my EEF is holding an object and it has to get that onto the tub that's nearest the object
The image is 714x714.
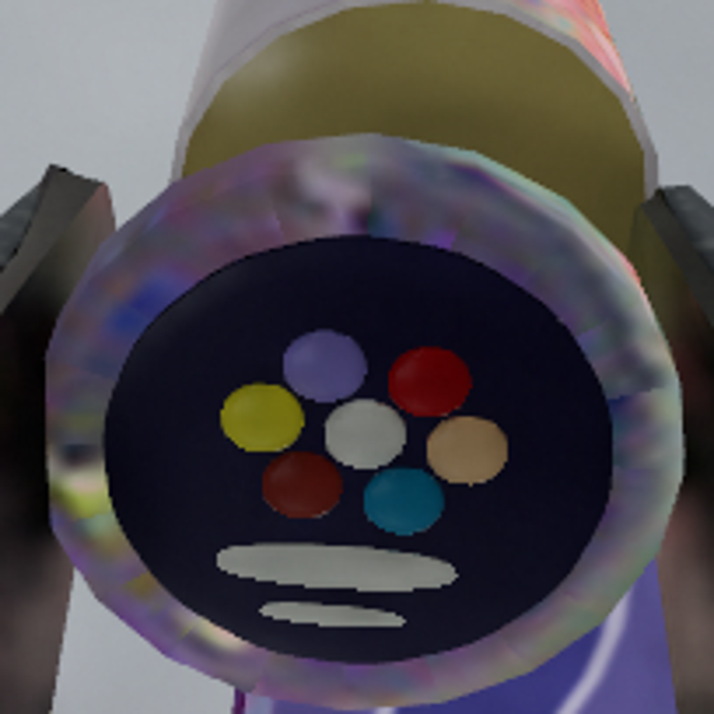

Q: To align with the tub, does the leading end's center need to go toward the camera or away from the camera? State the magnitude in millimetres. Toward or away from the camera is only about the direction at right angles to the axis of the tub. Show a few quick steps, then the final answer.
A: Leading end at [358, 416], tub at [413, 212]
Gap along the axis ≈ 25.0 mm
Pushed straight on, it lands at [359, 229]
Its miss has a component of 16.9 px away from the camera
Scale that way ≈ 9.45 px/mm
Offset = 16.9 / 9.45 = 1.8 mm
So: Toward, 1.8 mm
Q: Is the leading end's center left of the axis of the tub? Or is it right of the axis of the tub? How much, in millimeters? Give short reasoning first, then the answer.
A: Leading end at [358, 416], tub at [413, 212]
Gap along the axis ≈ 25.0 mm
Pushed straight on, it lands at [359, 229]
Its miss has a component of 53.8 px left
Scale that way ≈ 11.25 px/mm
Offset = 53.8 / 11.25 = 4.8 mm
So: Left, 4.8 mm
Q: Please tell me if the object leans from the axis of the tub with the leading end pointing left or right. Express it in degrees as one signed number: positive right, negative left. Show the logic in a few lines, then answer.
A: Leading end at [358, 416]
10 mm back along its center line: [357, 502]
If it were straight, that would be at [357, 510]
The difference has a component of 0.0 px left
At about 14.16 px/mm, that's 0.0 / 14.16 = 0.0 mm
Its rear end leans asin(0.0 / 10) = 0° that way
So: 0
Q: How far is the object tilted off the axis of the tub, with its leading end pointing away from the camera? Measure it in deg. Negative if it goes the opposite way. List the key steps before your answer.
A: If it were straight, the object would be seen about 40° from end-on
It's seen about 36° from end-on
Its rear end leans 40 - 36 = 4° toward the camera, so its leading end points away from the camera
So: 4
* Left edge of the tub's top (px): [254, 214]
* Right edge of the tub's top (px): [573, 210]
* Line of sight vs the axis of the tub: 34°
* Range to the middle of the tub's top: 15.3 cm
